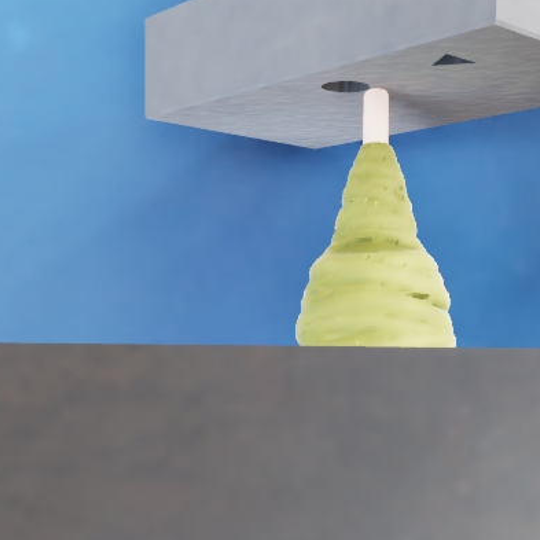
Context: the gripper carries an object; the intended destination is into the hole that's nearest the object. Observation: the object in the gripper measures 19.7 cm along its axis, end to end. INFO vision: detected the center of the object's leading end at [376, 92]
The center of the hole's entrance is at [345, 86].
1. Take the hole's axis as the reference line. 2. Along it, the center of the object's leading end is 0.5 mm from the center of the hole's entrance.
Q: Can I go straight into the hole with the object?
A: Not yet. Swing the object's tail end 10° away from the camera, pivoting on its leading end. Shift the object 5 mm left and 2 mm toward the camera. Then guide it straight in.
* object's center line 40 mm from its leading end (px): [373, 318]
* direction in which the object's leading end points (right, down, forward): [0.02, -1.00, 0.07]
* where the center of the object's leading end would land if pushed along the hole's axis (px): [376, 89]
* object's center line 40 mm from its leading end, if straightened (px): [370, 322]
